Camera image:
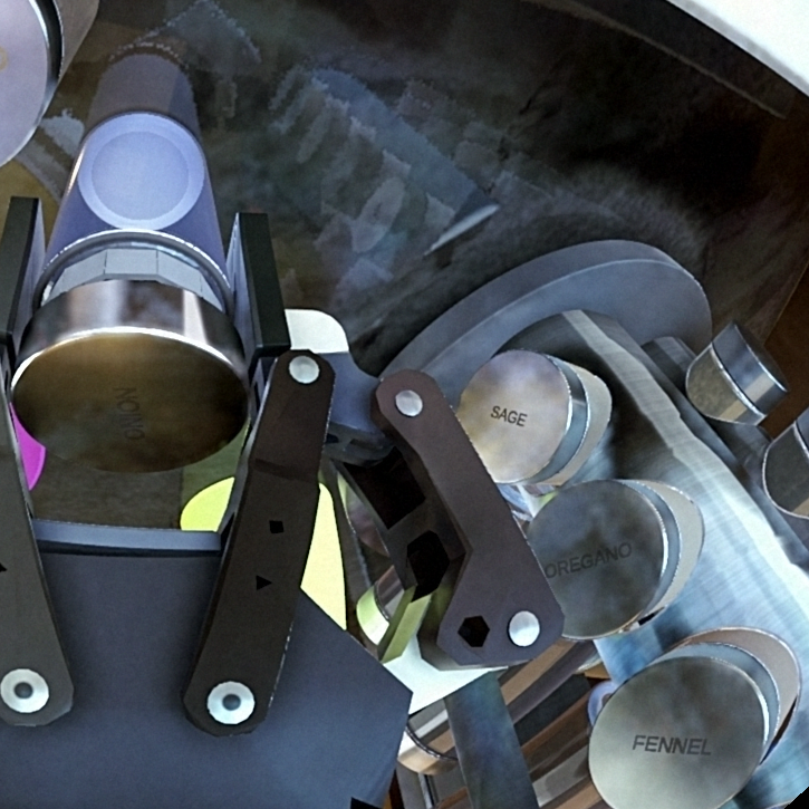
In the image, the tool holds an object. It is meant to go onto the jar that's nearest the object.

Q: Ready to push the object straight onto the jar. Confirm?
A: Not yet. Swing the object's rear end 7 deg closer to the camera, pivoting on its leading end. Then guide it straight on.
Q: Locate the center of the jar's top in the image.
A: [131, 349]
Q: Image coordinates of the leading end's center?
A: [131, 362]
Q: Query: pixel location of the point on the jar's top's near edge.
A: [135, 271]
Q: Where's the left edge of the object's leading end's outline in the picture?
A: [20, 355]
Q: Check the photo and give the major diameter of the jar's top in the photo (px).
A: 187 px
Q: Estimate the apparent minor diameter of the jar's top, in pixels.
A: 141 px
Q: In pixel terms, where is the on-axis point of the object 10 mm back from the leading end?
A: [130, 402]
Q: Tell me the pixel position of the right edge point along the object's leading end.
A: [243, 365]
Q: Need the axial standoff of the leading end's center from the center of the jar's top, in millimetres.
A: 3.9 mm
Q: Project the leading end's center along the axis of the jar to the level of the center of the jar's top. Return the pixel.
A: [132, 350]
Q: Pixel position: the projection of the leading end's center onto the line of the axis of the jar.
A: [131, 362]
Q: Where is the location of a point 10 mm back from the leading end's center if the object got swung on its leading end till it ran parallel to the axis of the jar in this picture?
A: [130, 398]
